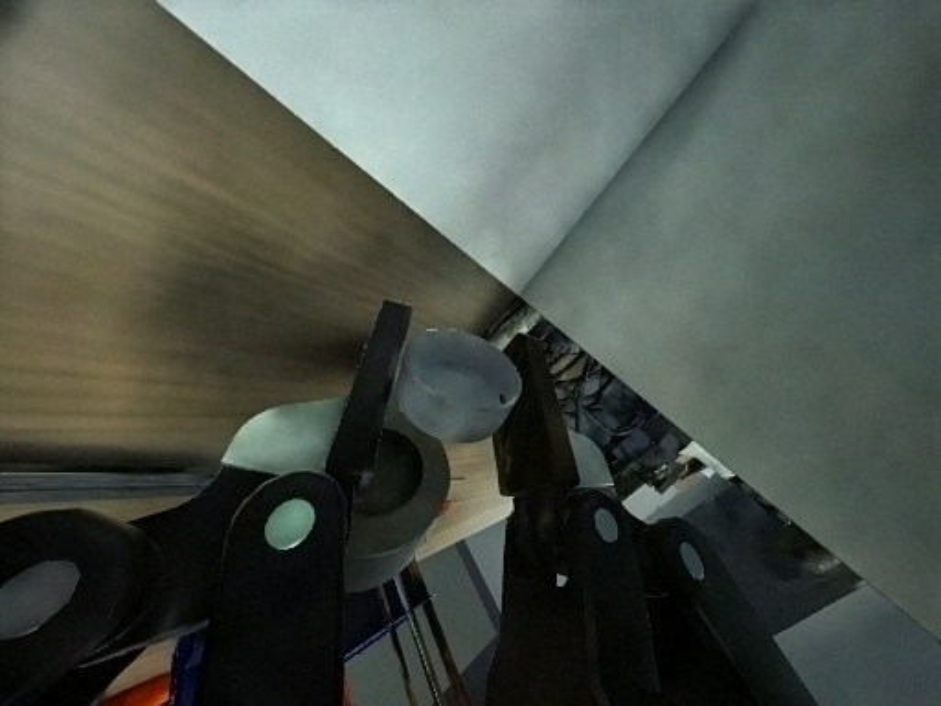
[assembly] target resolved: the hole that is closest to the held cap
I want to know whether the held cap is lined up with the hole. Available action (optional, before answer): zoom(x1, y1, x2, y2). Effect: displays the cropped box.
zoom(210, 300, 550, 640)
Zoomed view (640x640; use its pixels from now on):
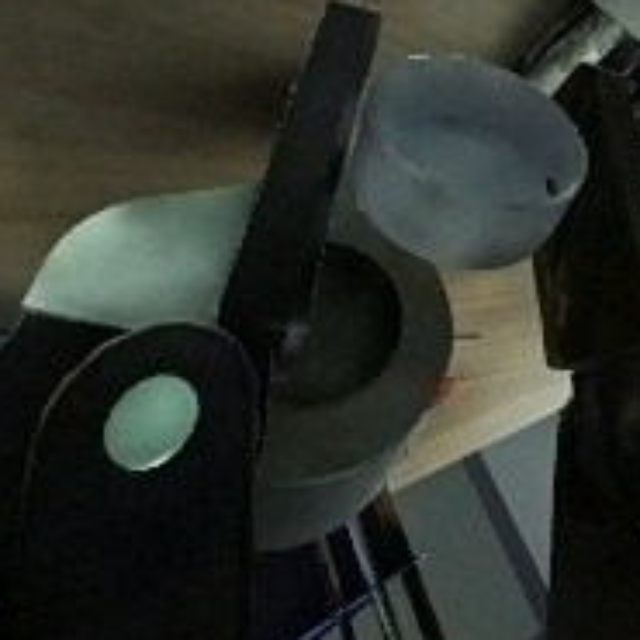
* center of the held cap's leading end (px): (454, 184)
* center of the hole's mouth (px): (315, 312)
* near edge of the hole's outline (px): (276, 404)
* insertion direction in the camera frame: [-0.33, 0.77, 0.54]
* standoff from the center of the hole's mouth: 34.2 mm
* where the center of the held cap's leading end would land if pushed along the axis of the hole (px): (394, 324)
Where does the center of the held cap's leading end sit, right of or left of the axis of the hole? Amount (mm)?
right, 12.8 mm
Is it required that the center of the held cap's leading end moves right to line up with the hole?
no
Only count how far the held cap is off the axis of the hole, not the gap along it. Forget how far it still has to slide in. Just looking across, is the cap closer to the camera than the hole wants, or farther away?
farther away
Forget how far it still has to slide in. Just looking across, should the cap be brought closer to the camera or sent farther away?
closer
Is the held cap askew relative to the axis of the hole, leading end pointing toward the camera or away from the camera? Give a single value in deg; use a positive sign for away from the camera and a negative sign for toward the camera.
0
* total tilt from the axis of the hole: 0°
